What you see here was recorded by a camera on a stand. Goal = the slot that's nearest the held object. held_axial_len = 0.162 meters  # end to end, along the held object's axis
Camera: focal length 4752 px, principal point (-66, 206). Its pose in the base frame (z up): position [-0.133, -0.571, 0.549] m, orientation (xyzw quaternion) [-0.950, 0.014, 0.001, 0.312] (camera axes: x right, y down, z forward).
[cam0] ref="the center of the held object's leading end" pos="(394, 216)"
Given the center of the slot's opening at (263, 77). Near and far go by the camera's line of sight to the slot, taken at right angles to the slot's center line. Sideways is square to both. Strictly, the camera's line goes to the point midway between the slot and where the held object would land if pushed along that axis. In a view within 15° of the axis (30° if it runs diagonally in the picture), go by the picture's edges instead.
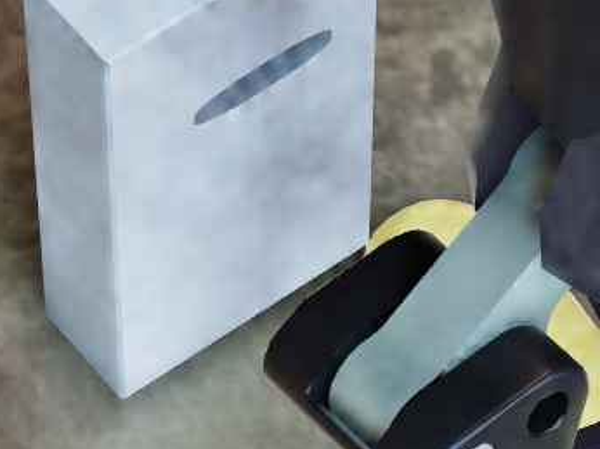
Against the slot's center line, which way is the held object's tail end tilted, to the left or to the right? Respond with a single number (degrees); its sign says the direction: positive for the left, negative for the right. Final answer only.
0

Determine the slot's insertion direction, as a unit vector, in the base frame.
[-0.55, 0.83, 0.00]

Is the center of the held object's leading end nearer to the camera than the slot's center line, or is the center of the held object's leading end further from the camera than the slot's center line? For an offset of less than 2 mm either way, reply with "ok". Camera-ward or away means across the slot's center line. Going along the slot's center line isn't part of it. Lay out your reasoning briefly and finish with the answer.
Leading end at (394, 216), slot at (263, 77)
Gap along the axis ≈ 26.0 mm
Pushed straight in, it lands at (273, 89)
Its miss has a component of 16.0 px further from the camera
Scale that way ≈ 3.48 px/mm
Offset = 16.0 / 3.48 = 4.6 mm
So: Further

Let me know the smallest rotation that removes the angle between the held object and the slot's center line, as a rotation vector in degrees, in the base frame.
[2, 1, 1]

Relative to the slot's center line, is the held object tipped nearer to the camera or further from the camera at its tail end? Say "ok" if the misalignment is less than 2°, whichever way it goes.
Nearer

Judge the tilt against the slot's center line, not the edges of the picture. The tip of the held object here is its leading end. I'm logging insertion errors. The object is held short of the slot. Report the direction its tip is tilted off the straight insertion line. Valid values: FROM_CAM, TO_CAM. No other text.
FROM_CAM

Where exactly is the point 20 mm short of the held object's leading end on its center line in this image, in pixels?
(488, 316)

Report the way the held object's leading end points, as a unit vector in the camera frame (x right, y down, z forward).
[-0.55, -0.64, 0.53]

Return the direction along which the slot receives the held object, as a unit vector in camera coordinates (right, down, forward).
[-0.58, -0.66, 0.49]

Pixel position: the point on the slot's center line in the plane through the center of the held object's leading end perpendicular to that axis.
(384, 204)

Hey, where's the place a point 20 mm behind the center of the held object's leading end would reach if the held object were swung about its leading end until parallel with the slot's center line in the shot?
(490, 318)
